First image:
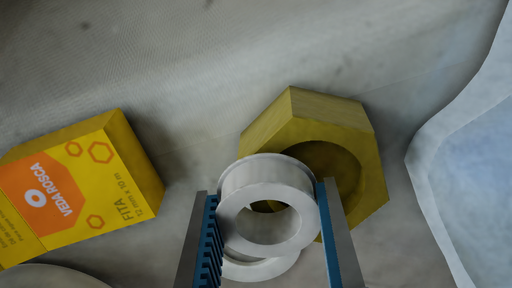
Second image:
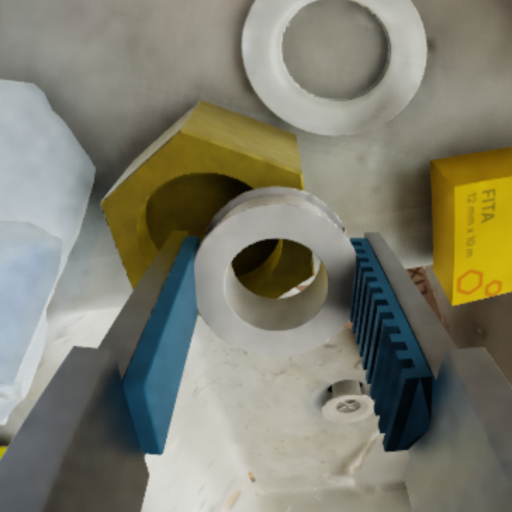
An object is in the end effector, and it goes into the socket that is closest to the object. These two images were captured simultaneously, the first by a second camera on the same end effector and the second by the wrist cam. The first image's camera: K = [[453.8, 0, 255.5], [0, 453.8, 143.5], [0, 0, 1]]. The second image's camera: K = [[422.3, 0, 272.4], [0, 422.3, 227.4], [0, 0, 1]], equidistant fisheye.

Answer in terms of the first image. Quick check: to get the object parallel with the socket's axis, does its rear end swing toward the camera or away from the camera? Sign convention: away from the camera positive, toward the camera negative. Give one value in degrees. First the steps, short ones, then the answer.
If it were straight, the object would be seen about 33° from end-on
It's seen about 44° from end-on
Its rear end leans 44 - 33 = 11° away from the camera, so its leading end points toward the camera
So: -11

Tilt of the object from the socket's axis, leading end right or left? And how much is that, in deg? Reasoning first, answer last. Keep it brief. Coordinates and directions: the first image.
Leading end at (267, 191)
10 mm back along its center line: (267, 211)
If it were straight, that would be at (267, 207)
The difference has a component of 0.3 px right
At about 2.89 px/mm, that's 0.3 / 2.89 = 0.1 mm
Its rear end leans asin(0.1 / 10) = 1° that way, so its leading end points left
So: left, 1 degree

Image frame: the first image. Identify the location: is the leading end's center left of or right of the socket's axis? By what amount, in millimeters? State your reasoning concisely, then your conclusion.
Leading end at (267, 191), socket at (313, 185)
Gap along the axis ≈ 4.0 mm
Pushed straight in, it lands at (267, 185)
Its miss has a component of 46.5 px left
Scale that way ≈ 2.7 px/mm
Offset = 46.5 / 2.7 = 17.2 mm
So: left, 17.2 mm
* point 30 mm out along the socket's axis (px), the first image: (322, 237)
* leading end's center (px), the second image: (275, 258)
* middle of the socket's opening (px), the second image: (208, 241)
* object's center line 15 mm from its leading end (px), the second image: (276, 286)
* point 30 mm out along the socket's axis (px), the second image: (188, 321)
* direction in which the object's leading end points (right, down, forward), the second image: [0.00, -0.33, 0.95]
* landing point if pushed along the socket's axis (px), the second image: (275, 249)

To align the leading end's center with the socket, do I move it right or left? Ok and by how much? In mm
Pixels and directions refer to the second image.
left, 17.3 mm
